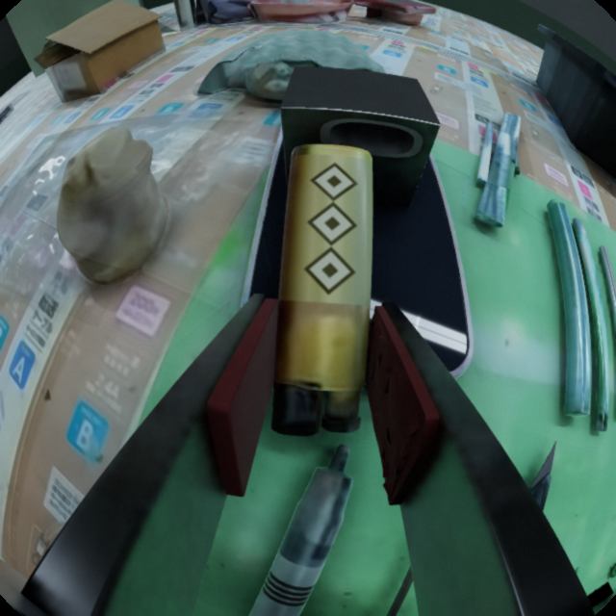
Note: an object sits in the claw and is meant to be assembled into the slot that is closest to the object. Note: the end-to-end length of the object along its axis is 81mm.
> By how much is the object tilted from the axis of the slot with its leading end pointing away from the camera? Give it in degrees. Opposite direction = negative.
-19.4
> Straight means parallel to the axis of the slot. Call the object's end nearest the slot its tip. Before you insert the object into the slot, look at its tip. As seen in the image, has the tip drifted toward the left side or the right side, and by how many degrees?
The right side, 2.3 degrees
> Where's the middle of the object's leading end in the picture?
x=332, y=151
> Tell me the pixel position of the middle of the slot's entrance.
x=372, y=138
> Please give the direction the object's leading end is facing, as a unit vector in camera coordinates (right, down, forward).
[0.06, -1.00, 0.05]
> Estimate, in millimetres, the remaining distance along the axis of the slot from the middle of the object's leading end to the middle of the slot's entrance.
6.7 mm
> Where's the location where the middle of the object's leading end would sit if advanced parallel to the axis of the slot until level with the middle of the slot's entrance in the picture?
x=332, y=139
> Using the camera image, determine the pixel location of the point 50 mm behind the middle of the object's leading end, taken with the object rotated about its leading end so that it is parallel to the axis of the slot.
x=324, y=303
